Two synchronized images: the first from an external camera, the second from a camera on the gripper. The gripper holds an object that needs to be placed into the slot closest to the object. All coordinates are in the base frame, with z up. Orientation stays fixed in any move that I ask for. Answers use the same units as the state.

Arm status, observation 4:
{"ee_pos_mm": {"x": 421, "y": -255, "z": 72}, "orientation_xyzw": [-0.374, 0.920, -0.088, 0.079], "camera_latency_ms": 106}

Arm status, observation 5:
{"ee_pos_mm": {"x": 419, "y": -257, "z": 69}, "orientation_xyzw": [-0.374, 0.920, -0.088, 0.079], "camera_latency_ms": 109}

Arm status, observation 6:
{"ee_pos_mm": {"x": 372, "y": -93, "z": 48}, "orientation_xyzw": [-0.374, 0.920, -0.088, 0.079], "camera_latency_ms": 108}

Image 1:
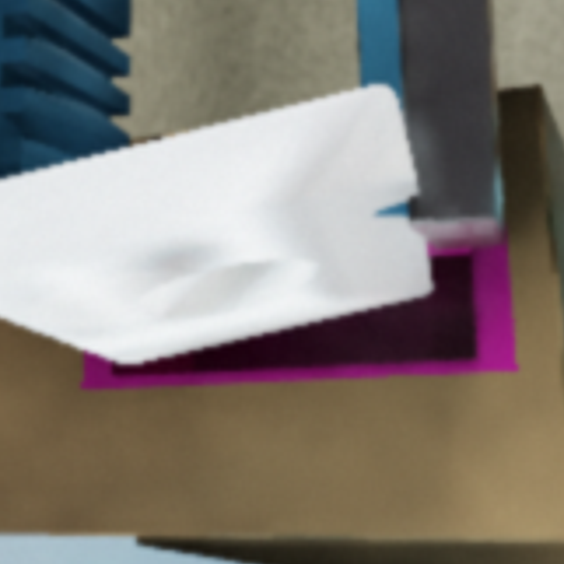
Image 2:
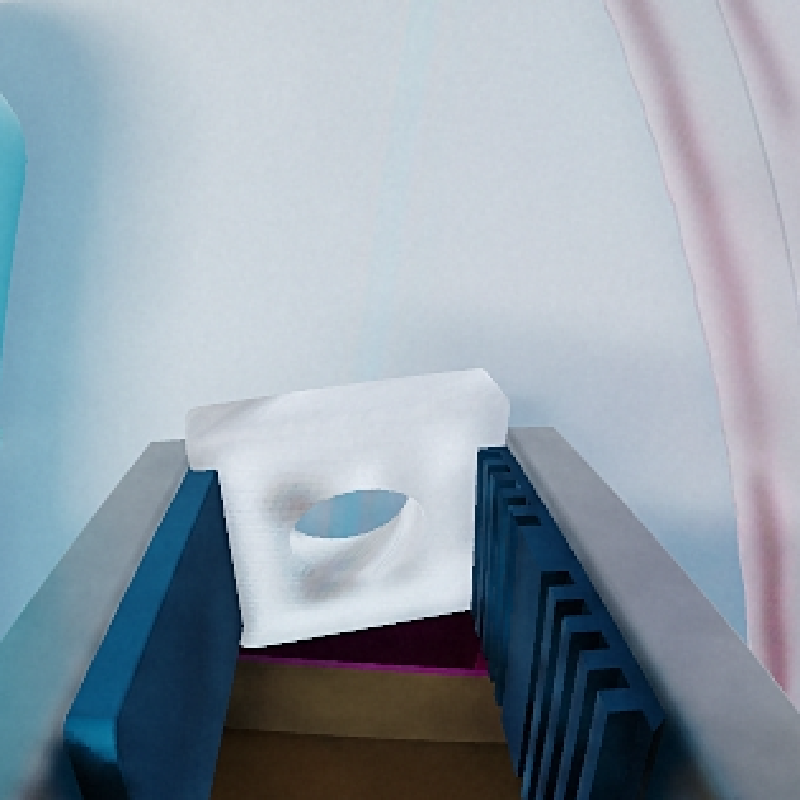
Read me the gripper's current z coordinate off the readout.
48
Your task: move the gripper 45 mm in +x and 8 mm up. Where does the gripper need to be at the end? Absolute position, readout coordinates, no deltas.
{"x": 417, "y": -93, "z": 56}
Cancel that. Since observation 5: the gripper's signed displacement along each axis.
{"x": -47, "y": 164, "z": -21}
